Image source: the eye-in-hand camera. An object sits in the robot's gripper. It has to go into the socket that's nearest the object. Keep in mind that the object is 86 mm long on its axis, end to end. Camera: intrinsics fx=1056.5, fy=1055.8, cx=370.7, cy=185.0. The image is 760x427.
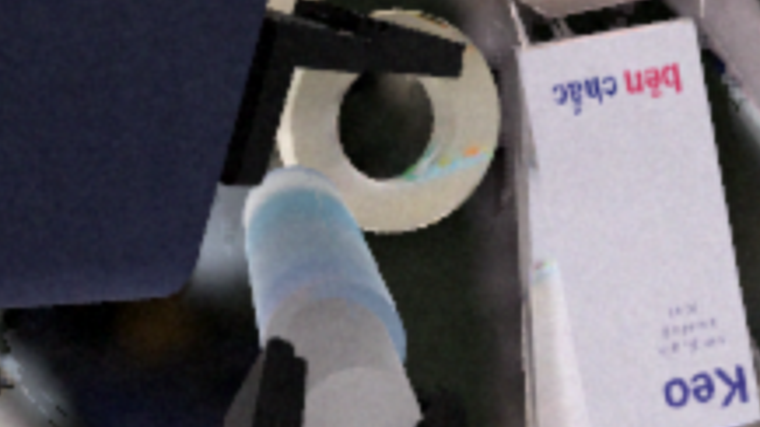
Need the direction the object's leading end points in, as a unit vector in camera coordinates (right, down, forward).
[-0.16, -0.28, 0.94]
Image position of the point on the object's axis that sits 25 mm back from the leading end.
(307, 258)
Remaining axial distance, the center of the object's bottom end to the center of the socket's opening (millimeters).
Unclear from this far: probably 3 to 27 mm. A closer look would help.
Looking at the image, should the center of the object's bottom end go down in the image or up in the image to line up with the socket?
Up
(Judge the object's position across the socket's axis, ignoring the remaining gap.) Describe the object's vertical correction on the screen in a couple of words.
Move it up
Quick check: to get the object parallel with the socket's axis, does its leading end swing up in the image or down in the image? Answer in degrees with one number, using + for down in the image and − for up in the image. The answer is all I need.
13
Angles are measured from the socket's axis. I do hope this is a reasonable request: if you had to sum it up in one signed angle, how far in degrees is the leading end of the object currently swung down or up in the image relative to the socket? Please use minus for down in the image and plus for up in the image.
+13°
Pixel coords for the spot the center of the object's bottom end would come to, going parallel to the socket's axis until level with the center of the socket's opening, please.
(286, 212)
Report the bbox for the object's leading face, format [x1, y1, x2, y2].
[243, 165, 345, 264]
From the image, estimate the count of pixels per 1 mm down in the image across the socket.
4.6
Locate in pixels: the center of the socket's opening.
(397, 121)
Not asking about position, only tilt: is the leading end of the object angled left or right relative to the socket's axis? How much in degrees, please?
Right, 5°
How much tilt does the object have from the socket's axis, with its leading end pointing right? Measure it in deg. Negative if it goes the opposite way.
5
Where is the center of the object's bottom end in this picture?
(295, 215)
